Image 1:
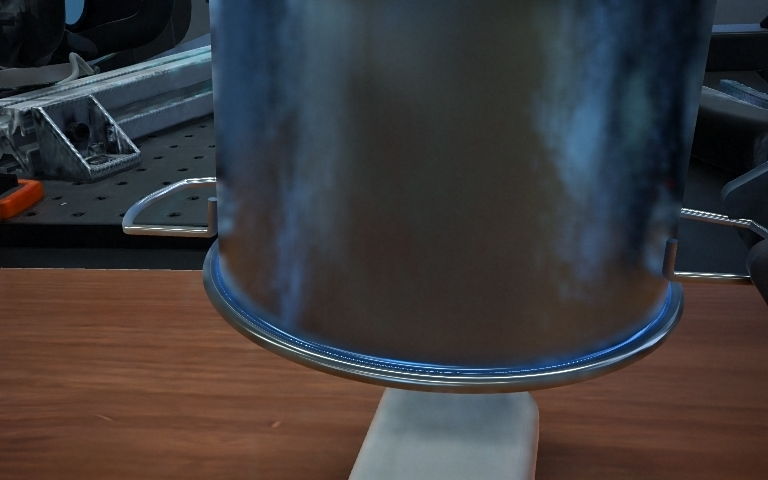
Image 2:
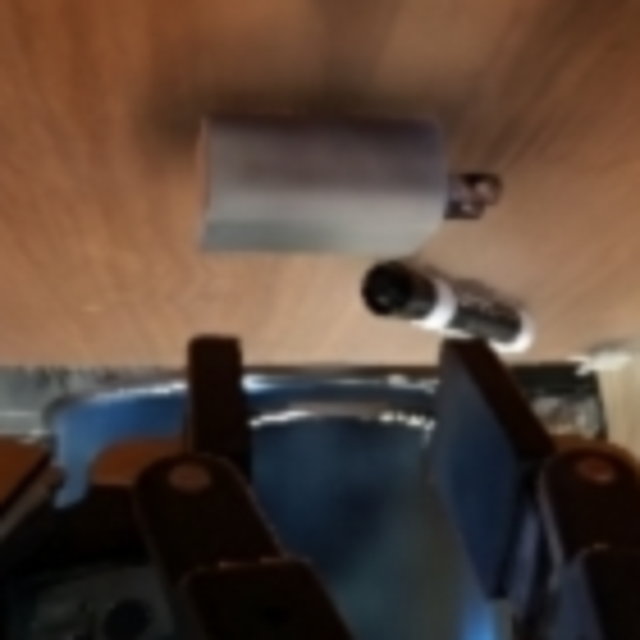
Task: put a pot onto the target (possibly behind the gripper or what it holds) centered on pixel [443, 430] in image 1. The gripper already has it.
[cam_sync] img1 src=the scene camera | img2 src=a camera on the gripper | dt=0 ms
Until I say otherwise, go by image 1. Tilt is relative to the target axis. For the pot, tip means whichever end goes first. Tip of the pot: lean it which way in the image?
Right
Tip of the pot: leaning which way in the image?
Left
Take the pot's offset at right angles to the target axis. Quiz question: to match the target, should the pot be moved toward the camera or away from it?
Toward it
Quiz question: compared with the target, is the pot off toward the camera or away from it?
Away from it
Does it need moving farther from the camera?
No.
